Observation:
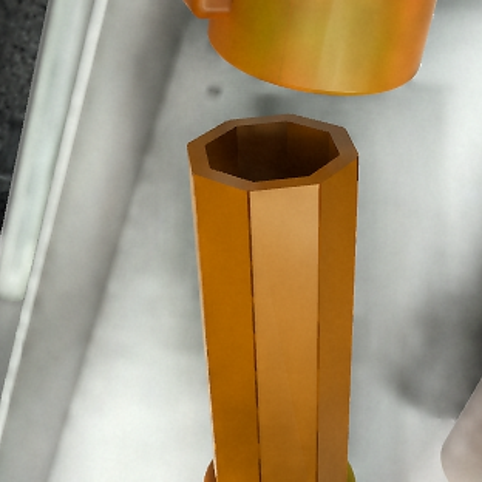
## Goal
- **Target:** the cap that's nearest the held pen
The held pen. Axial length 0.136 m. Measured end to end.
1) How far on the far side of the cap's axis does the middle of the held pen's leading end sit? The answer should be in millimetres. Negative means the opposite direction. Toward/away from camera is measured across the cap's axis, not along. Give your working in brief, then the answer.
Leading end at (271, 149), cap at (313, 48)
Gap along the axis ≈ 7.2 mm
Pushed straight in, it lands at (286, 62)
Its miss has a component of 17.8 px to the near side
Scale that way ≈ 5.32 px/mm
Offset = 17.8 / 5.32 = 3.3 mm
So: -3.3
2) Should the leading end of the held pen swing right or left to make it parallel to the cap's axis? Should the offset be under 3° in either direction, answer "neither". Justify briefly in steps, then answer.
Leading end at (271, 149)
30 mm back along its center line: (277, 432)
If it were straight, that would be at (222, 421)
The difference has a component of 56.6 px right
At about 10.14 px/mm, that's 56.6 / 10.14 = 5.6 mm
Its back end leans asin(5.6 / 30) = 11° that way, so its leading end points left
So: right
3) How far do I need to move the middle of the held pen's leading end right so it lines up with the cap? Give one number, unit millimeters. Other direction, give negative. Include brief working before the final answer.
Leading end at (271, 149), cap at (313, 48)
Gap along the axis ≈ 7.2 mm
Pushed straight in, it lands at (286, 62)
Its miss has a component of 23.3 px left
Scale that way ≈ 13.41 px/mm
Offset = 23.3 / 13.41 = 1.7 mm
So: +1.7
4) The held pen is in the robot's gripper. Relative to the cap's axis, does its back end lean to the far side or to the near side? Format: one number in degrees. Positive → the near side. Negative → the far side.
+1
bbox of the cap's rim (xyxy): [215, 10, 408, 92]
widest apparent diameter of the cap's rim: 195 px
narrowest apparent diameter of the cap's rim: 76 px
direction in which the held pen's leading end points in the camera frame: [-0.06, -0.78, -0.62]
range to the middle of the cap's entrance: 7.6 cm
